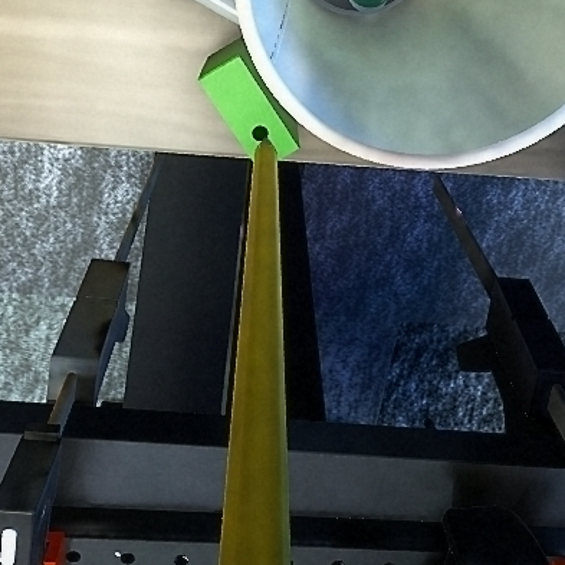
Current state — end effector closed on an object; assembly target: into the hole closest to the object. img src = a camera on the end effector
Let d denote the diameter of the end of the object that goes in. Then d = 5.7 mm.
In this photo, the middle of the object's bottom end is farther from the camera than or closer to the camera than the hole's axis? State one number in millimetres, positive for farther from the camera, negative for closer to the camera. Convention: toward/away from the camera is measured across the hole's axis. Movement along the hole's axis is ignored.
-5.7

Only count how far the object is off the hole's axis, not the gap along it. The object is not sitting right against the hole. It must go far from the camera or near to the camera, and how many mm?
Far from the camera, by 5.7 mm.
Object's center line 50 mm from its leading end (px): [264, 207]
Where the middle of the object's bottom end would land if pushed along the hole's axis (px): [266, 119]
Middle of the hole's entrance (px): [260, 133]
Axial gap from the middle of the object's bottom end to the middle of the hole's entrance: 14.2 mm

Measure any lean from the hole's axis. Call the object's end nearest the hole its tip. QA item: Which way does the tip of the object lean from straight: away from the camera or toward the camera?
The tip leans 5° away from the camera.
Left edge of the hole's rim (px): [251, 133]

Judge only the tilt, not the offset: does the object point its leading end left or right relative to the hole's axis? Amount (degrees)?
0°
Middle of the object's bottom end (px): [266, 136]
